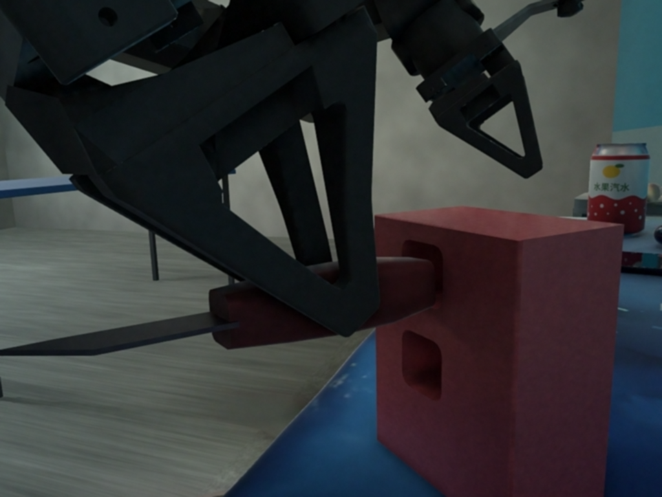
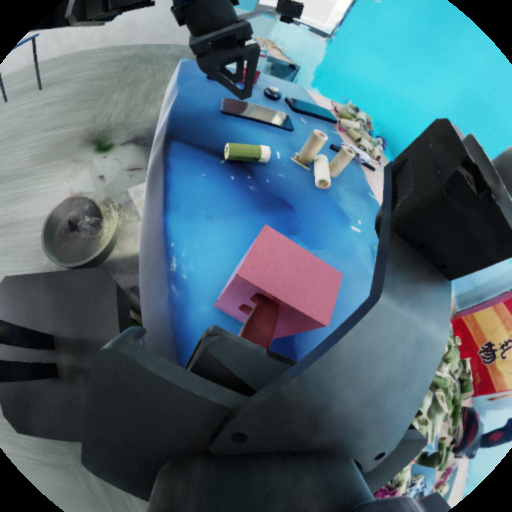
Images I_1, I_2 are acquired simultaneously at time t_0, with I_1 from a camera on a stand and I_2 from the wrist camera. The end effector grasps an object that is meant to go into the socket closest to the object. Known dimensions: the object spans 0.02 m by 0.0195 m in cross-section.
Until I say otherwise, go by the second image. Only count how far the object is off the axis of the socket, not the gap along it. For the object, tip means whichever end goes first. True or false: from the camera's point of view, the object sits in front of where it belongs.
False
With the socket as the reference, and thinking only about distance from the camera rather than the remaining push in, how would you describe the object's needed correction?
Closer to the camera
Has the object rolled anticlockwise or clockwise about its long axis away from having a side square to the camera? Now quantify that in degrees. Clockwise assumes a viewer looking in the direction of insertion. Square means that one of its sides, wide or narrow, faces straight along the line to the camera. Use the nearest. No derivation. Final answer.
12° clockwise
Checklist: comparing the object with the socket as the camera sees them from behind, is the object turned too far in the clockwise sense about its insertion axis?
No
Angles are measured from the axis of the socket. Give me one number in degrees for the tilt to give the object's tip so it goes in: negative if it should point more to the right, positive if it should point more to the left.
-3°
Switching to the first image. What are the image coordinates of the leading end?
(418, 281)
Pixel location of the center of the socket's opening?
(421, 273)
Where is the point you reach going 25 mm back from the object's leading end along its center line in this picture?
(356, 293)
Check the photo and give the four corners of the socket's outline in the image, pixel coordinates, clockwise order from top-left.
(401, 237), (443, 247), (442, 311), (401, 296)
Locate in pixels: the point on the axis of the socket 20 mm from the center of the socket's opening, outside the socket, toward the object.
(371, 281)
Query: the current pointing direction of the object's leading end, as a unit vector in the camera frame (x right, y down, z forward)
[0.85, -0.11, 0.52]
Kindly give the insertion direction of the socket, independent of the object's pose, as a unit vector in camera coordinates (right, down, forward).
[0.87, -0.11, 0.47]
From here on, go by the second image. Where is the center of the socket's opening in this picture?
(266, 303)
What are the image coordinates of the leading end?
(266, 309)
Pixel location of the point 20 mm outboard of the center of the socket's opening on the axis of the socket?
(254, 329)
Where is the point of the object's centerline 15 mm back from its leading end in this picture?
(258, 329)
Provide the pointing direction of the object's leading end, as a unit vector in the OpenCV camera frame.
[0.37, -0.77, 0.53]
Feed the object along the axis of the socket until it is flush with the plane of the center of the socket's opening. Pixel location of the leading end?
(268, 305)
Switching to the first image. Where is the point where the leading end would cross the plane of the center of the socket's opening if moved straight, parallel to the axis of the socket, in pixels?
(425, 280)
